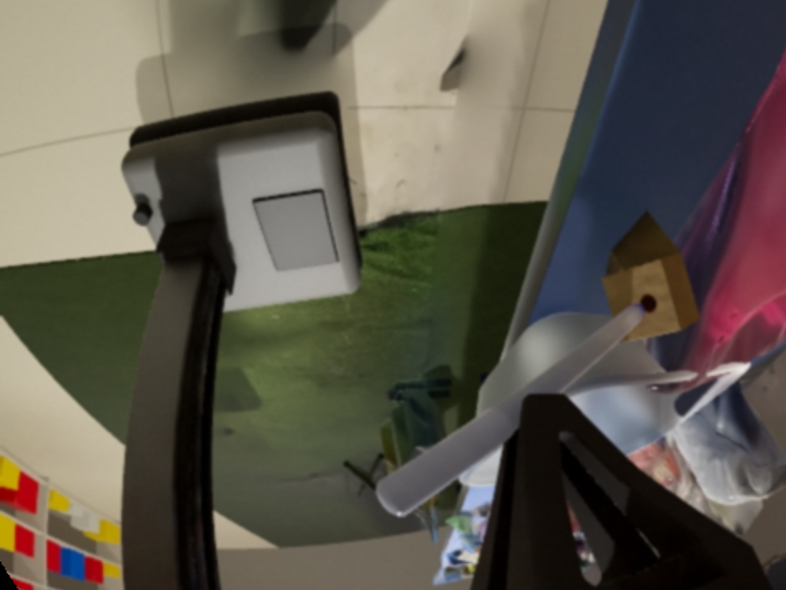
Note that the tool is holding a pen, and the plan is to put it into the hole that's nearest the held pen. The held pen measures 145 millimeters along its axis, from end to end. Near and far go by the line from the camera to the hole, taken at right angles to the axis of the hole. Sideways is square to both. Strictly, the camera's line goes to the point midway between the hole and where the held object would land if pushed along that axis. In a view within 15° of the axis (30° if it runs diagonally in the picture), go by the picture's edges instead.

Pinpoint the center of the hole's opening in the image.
(648, 303)
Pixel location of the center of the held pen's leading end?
(638, 309)
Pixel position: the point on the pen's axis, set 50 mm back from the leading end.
(588, 352)
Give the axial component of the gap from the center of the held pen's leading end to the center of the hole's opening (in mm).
18.7 mm
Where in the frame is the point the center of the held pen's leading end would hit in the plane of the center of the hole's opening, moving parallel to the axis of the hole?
(657, 302)
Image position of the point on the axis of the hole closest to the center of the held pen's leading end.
(629, 311)
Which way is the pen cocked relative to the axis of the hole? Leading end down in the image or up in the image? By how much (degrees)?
Up, 9°
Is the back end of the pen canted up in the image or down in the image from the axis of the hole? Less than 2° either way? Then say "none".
Down
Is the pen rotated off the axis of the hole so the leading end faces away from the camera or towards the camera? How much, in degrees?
Away, 5°
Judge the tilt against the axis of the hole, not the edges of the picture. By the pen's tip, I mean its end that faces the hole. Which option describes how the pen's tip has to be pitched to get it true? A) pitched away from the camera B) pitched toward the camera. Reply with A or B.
B
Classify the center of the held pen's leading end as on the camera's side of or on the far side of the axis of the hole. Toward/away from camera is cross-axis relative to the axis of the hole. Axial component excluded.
Camera's side
